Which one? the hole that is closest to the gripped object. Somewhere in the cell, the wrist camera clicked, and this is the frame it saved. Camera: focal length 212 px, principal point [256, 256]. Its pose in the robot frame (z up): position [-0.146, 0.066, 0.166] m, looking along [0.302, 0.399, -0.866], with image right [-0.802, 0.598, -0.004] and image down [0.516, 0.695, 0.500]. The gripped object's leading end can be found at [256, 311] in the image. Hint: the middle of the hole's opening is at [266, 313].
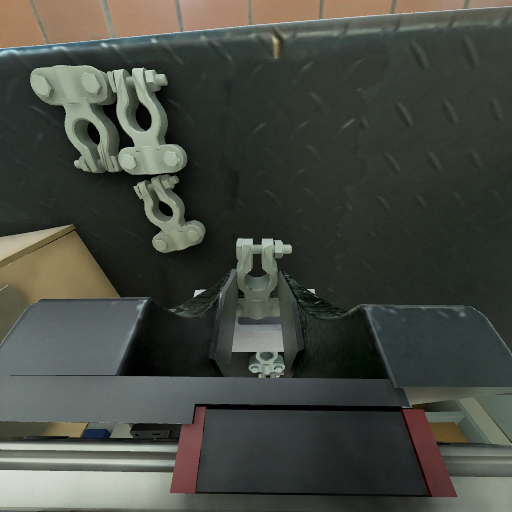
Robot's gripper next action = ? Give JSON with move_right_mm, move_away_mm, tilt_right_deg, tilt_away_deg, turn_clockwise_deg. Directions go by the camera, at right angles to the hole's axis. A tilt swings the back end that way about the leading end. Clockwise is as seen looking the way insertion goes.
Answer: {"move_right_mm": 7.5, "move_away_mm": 1.0, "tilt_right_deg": 0, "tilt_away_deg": -13, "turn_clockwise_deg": 1}
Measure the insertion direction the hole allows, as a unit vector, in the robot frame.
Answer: [0.57, 0.78, -0.26]
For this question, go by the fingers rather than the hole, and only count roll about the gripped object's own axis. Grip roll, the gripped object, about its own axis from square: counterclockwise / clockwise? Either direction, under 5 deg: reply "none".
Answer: none
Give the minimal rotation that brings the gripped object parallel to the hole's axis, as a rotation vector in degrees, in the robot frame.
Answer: [-10, 8, 1]
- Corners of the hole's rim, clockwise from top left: [236, 303], [295, 303], [298, 324], [234, 324]
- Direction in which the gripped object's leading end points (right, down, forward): [0.00, 0.85, 0.53]
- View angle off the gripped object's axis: 43 deg
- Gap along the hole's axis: 5 mm
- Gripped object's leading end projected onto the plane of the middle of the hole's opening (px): [256, 314]
